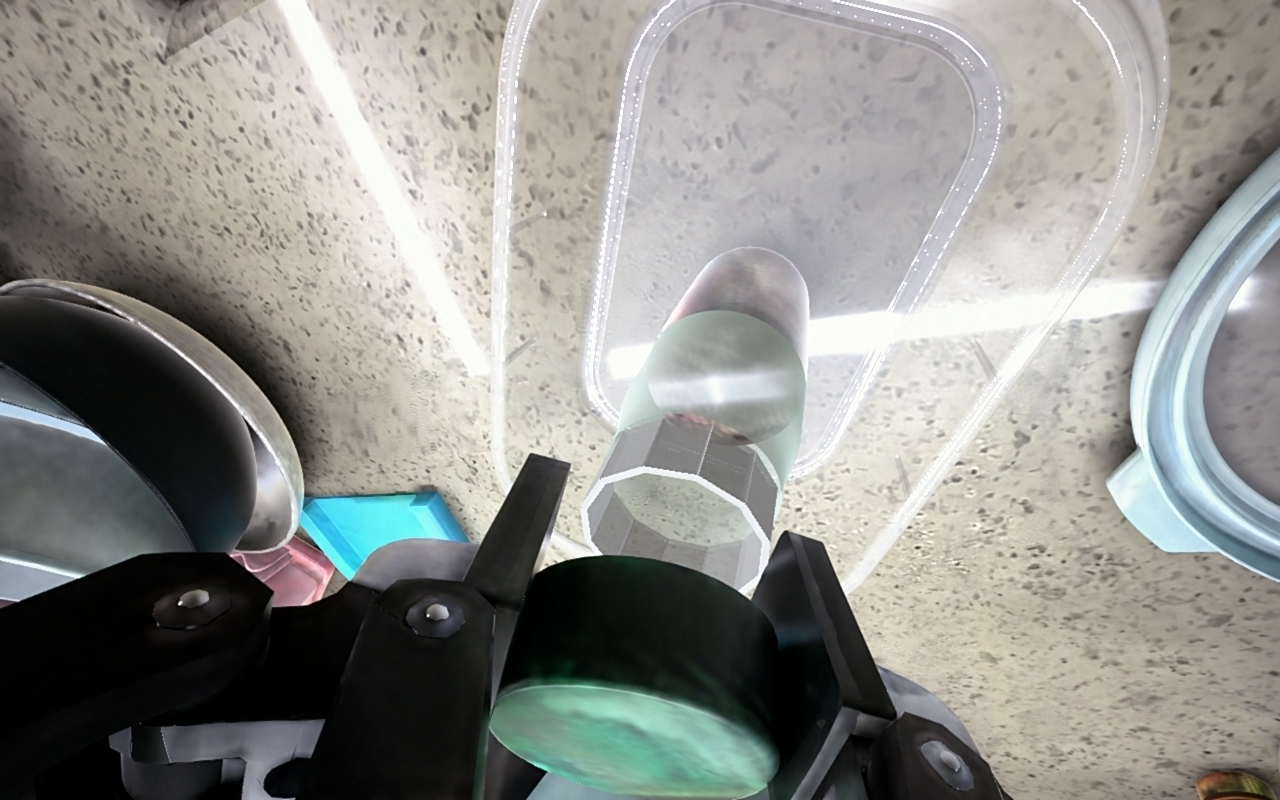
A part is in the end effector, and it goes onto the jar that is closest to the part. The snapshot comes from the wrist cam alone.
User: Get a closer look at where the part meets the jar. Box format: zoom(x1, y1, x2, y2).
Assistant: zoom(400, 360, 840, 800)
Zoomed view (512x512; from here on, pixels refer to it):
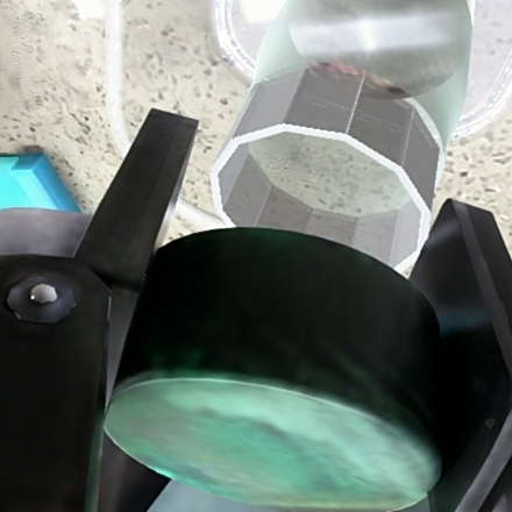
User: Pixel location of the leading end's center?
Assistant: (284, 316)
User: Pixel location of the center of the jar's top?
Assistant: (315, 211)
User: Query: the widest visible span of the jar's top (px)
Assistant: 228 px
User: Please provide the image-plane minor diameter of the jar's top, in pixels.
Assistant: 146 px
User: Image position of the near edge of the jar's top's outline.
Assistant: (340, 133)
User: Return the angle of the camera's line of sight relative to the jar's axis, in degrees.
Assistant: 50.8°
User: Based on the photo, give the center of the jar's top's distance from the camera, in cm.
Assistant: 10.8 cm
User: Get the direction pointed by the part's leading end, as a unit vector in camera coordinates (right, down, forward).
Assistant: [0.16, -0.64, 0.75]
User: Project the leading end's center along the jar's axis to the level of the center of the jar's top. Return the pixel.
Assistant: (317, 211)
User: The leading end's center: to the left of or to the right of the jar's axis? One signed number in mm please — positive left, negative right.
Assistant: -0.2
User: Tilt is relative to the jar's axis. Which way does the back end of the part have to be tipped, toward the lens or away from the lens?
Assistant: Toward the lens
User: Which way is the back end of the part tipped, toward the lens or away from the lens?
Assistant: Away from the lens
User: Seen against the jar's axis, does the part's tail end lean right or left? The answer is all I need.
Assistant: Right
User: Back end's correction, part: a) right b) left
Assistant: b
